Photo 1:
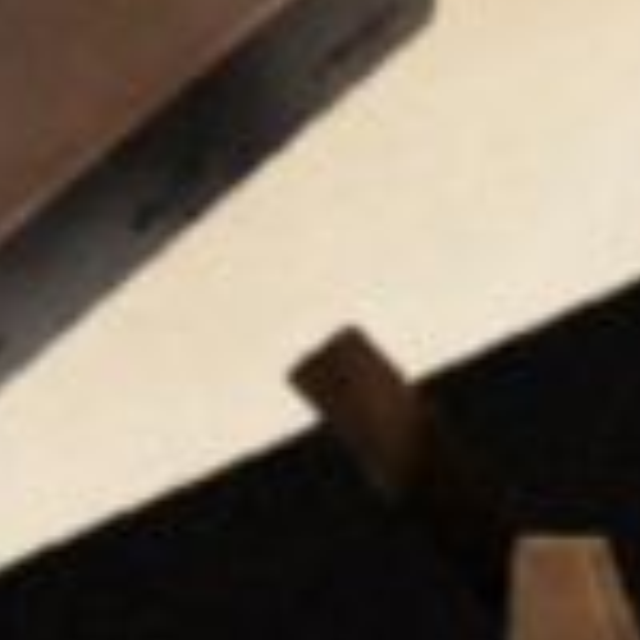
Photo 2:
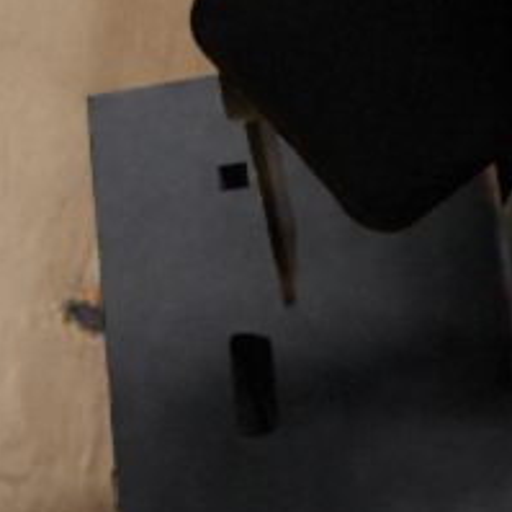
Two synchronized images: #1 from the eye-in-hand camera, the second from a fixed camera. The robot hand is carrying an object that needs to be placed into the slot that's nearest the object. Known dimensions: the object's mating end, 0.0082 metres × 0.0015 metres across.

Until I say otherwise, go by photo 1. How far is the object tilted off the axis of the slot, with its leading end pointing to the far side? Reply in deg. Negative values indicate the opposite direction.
4
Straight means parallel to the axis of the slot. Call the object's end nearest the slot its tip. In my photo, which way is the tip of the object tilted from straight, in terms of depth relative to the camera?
Away from the camera
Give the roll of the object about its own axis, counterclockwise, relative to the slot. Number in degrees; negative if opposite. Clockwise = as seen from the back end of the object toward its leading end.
-6
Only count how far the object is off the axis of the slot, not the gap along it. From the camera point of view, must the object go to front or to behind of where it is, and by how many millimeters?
To behind, 6.7 mm
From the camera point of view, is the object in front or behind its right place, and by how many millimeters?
In front, 6.7 mm
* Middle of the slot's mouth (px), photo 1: (178, 191)
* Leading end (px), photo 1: (315, 345)
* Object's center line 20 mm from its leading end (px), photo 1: (475, 518)
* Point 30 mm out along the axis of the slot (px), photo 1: (402, 437)
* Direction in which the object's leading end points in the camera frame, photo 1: [-0.66, -0.71, 0.24]
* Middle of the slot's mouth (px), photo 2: (254, 384)
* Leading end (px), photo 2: (290, 269)
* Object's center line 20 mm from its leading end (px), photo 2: (270, 158)
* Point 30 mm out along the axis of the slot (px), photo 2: (196, 241)
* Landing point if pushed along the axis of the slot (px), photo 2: (322, 362)
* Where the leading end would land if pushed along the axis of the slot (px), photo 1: (163, 178)
